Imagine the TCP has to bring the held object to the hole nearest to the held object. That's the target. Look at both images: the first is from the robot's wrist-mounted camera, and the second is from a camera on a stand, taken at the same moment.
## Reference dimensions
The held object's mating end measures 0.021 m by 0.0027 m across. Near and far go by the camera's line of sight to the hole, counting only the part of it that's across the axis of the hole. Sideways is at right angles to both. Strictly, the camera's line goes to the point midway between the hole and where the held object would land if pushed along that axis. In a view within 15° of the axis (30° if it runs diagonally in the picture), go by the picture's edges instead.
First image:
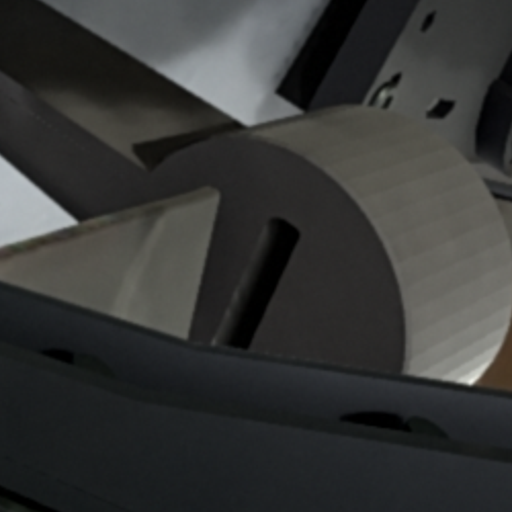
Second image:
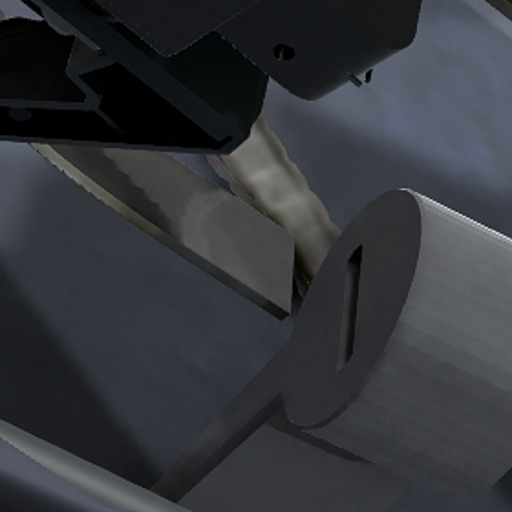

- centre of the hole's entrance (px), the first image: (249, 304)
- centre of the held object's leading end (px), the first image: (195, 276)
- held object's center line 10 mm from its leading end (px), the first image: (146, 296)
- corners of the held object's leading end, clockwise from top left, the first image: (204, 184), (222, 191), (185, 366), (169, 358)
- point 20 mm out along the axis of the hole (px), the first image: (143, 347)
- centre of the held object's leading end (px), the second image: (291, 279)
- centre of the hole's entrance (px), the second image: (350, 306)
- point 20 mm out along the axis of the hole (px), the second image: (231, 250)
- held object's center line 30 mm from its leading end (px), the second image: (119, 181)
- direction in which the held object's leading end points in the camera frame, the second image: [0.80, 0.47, 0.38]
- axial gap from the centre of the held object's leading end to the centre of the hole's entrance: 8 mm
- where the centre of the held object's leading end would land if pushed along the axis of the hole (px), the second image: (338, 301)
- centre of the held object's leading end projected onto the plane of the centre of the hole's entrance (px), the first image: (235, 261)
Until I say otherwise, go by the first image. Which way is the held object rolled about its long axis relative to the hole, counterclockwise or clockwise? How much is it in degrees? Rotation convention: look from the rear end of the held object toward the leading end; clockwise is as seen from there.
counterclockwise, 13.0 degrees
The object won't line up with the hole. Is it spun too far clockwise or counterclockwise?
It's spun 13.0° too far counterclockwise.
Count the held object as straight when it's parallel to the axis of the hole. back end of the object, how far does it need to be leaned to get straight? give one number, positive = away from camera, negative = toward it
+3.9°
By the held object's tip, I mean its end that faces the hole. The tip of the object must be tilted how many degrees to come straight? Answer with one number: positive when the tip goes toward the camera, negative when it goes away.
+3.9°
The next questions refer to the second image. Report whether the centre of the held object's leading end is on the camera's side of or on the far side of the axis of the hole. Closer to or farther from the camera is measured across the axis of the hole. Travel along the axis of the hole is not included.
far side
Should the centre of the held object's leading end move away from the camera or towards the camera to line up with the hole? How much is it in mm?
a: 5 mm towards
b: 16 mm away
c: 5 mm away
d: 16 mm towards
a
